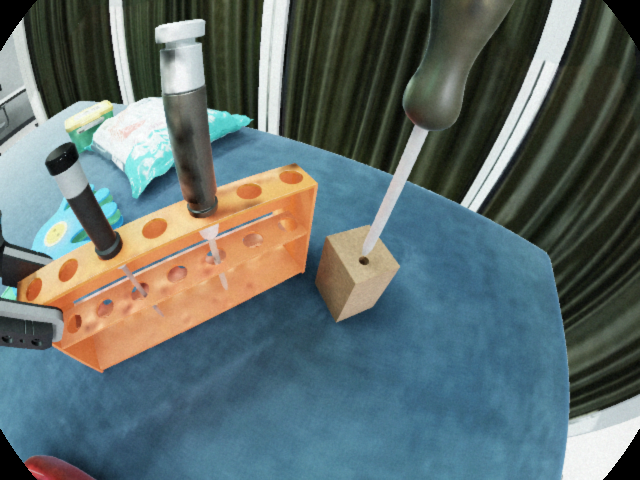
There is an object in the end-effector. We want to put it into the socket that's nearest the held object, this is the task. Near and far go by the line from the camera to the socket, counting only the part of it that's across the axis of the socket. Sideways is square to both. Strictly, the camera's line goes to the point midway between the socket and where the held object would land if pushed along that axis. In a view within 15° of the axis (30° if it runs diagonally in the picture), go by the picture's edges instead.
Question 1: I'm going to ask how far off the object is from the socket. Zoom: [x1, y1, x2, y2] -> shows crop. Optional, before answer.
[320, 190, 420, 290]
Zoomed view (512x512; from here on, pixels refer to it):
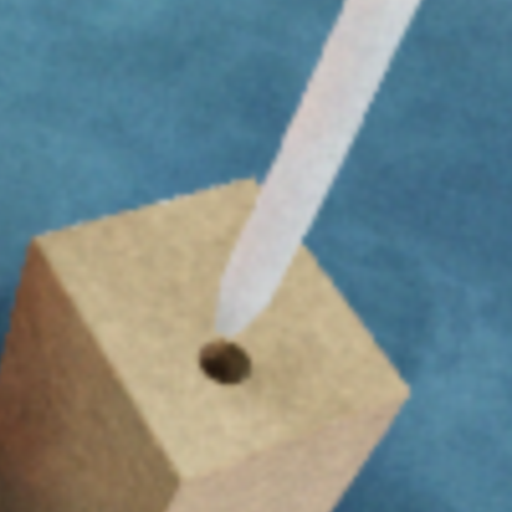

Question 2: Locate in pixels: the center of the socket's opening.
(225, 362)

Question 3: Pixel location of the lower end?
(226, 327)

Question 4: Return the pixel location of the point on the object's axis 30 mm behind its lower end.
(322, 128)

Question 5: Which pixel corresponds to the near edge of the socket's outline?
(215, 382)

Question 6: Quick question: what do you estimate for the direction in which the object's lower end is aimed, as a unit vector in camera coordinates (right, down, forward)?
[-0.17, 0.65, 0.74]

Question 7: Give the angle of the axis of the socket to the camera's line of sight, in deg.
40°

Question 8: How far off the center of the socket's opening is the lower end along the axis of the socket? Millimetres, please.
6.1 mm

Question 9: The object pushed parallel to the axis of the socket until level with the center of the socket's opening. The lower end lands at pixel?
(211, 360)
